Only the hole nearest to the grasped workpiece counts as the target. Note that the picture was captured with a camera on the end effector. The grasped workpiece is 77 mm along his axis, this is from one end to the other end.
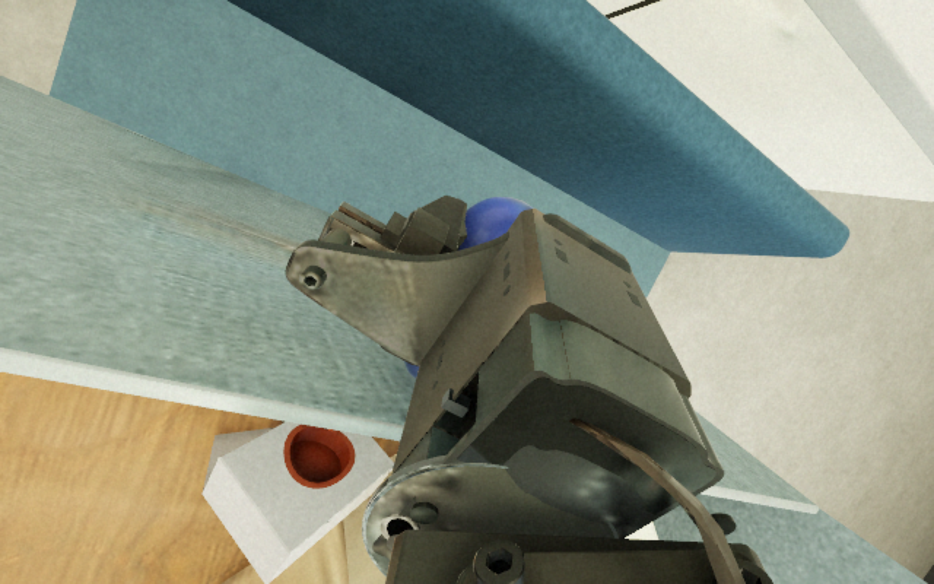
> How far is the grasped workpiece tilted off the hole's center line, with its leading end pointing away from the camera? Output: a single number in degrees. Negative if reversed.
-16
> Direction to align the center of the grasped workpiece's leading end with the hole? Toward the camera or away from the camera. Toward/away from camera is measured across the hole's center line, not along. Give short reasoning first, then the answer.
Leading end at [416, 376], hole at [320, 453]
Gap along the axis ≈ 77.5 mm
Pushed straight in, it lands at [340, 479]
Its miss has a component of 9.6 px toward the camera
Scale that way ≈ 1.95 px/mm
Offset = 9.6 / 1.95 = 4.9 mm
Final answer: away
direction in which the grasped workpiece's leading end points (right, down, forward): [-0.53, 0.82, 0.23]
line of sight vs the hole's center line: 35°
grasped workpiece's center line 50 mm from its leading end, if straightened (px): [485, 282]
